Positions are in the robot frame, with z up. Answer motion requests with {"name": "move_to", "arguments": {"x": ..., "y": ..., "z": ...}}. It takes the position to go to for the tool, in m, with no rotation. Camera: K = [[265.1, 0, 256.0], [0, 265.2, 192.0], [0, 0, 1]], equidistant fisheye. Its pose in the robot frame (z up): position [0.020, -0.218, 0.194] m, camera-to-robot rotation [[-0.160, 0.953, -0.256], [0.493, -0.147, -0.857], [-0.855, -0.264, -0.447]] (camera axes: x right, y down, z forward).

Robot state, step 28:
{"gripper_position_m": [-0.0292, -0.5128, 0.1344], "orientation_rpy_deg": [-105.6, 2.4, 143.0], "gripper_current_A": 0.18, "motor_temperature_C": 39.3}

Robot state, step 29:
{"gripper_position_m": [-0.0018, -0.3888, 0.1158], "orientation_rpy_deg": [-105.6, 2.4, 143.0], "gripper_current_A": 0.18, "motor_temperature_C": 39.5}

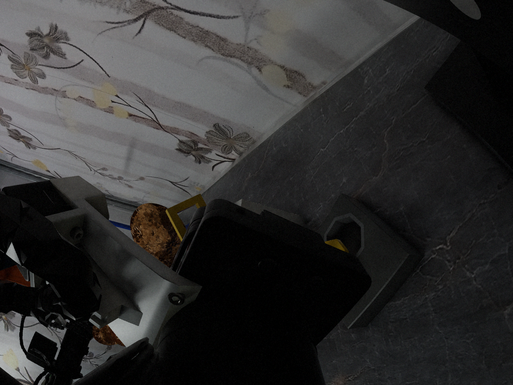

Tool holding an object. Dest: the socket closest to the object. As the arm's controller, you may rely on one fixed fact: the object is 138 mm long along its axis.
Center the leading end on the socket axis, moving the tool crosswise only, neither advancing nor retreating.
{"name": "move_to", "arguments": {"x": -0.0218, "y": -0.3847, "z": 0.1158}}
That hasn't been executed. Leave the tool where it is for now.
{"name": "move_to", "arguments": {"x": -0.0018, "y": -0.3888, "z": 0.1158}}
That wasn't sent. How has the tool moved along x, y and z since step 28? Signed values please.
[0.0274, 0.1240, -0.0186]
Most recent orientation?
[-105.6, 2.4, 143.0]
